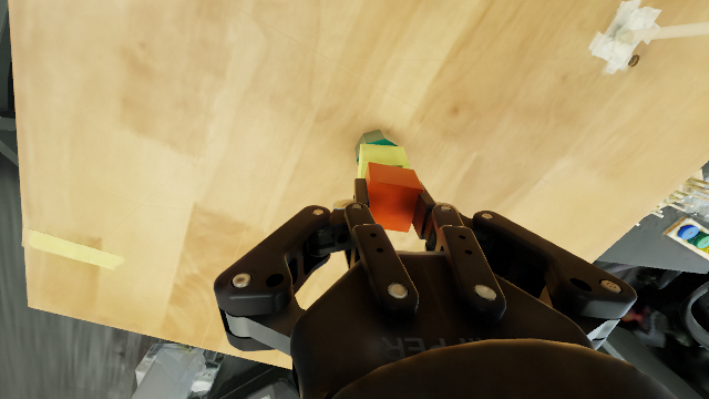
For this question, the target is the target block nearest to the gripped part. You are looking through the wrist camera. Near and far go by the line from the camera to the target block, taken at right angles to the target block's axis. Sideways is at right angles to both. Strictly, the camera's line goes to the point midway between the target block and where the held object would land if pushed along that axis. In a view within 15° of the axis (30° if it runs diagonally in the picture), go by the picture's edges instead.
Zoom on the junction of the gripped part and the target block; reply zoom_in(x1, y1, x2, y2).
zoom_in(330, 120, 450, 240)
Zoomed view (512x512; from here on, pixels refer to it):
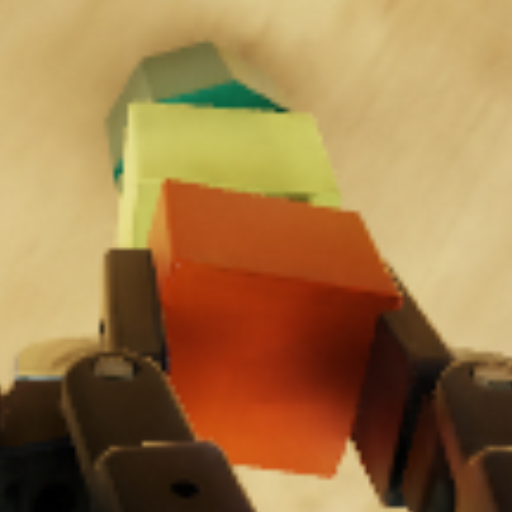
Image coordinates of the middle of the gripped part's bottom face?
(237, 280)
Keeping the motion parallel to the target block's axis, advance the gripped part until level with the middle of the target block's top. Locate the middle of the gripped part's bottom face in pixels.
(232, 266)
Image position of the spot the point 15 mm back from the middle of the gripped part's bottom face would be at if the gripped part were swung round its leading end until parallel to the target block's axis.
(253, 320)
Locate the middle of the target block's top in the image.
(230, 266)
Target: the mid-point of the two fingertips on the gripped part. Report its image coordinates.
(239, 308)
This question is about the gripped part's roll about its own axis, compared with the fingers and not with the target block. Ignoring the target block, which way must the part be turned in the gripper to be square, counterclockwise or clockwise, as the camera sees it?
It must be turned counterclockwise in the gripper.
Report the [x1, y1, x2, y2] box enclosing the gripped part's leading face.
[118, 175, 364, 374]
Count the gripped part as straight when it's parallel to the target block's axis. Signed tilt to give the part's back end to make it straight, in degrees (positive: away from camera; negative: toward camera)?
-5.2°
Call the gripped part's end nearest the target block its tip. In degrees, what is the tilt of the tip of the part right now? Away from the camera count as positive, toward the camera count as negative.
-5.2°
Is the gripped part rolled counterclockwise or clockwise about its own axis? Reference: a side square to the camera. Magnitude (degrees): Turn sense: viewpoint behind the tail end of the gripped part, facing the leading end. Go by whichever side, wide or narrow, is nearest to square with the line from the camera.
28.8° clockwise
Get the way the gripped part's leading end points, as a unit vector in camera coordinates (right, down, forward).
[-0.03, -0.54, 0.84]
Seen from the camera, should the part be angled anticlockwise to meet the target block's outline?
Yes
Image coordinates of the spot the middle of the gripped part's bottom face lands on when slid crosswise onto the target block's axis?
(235, 280)
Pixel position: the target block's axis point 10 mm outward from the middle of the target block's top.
(239, 290)
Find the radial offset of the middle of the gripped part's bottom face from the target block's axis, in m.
0.0004
